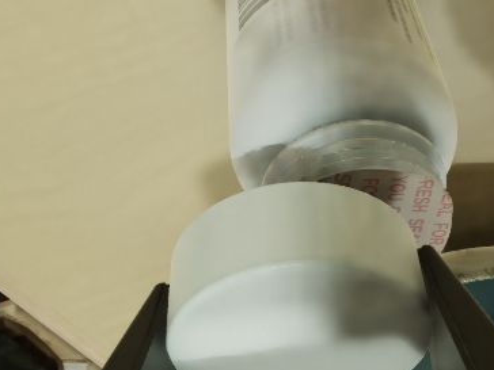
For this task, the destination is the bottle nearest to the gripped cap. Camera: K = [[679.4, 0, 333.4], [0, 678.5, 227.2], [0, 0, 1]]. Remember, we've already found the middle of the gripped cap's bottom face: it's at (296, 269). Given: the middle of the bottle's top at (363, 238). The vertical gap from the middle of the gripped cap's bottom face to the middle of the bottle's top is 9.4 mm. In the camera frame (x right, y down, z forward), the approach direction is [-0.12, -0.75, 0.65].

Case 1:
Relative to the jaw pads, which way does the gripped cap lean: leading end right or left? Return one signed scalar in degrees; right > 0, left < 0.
0
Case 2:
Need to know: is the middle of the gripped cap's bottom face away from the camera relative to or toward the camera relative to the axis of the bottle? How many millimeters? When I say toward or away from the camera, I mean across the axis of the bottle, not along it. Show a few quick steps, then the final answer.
Leading end at (296, 269), bottle at (363, 238)
Gap along the axis ≈ 9.4 mm
Pushed straight on, it lands at (292, 230)
Its miss has a component of 18.9 px toward the camera
Scale that way ≈ 3.32 px/mm
Offset = 18.9 / 3.32 = 5.7 mm
=> Toward, 5.7 mm
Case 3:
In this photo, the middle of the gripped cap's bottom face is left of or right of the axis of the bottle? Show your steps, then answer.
Leading end at (296, 269), bottle at (363, 238)
Gap along the axis ≈ 9.4 mm
Pushed straight on, it lands at (292, 230)
Its miss has a component of 69.5 px left
Scale that way ≈ 5.16 px/mm
Offset = 69.5 / 5.16 = 13.5 mm
=> Left
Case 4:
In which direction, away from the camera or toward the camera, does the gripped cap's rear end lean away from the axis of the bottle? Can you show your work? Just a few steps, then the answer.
If it were straight, the gripped cap would be seen about 52° from end-on
It's seen about 51° from end-on
Its rear end leans 52 - 51 = 1° toward the camera, so its leading end points away from the camera
=> Toward
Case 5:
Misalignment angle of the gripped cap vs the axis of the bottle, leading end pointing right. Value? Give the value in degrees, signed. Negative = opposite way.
1
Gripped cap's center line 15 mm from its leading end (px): (301, 338)
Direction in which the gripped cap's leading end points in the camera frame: [-0.10, -0.73, 0.67]
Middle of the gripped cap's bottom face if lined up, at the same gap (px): (371, 276)
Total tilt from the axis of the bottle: 2 deg
